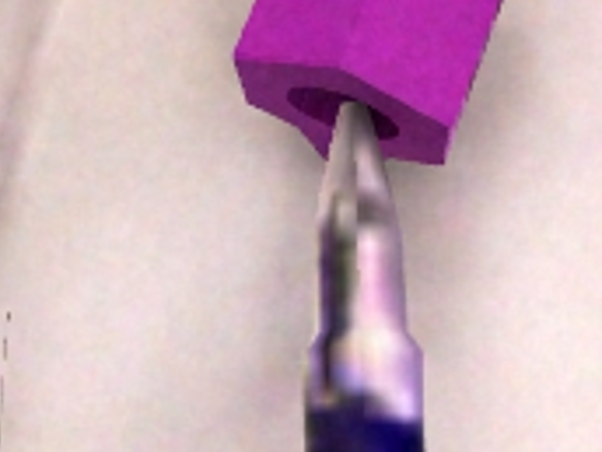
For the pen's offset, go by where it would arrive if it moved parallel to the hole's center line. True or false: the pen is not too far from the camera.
True
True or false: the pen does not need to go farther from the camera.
False
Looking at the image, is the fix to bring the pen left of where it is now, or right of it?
The fix is to bring it left.
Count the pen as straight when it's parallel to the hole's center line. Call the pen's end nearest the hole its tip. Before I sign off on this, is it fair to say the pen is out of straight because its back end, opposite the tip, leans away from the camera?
No
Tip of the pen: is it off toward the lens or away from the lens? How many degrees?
Away from the lens, 4°
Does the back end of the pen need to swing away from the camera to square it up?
Yes
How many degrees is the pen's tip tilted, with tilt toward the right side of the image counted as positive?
-21°
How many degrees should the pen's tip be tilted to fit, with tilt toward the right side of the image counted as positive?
21°
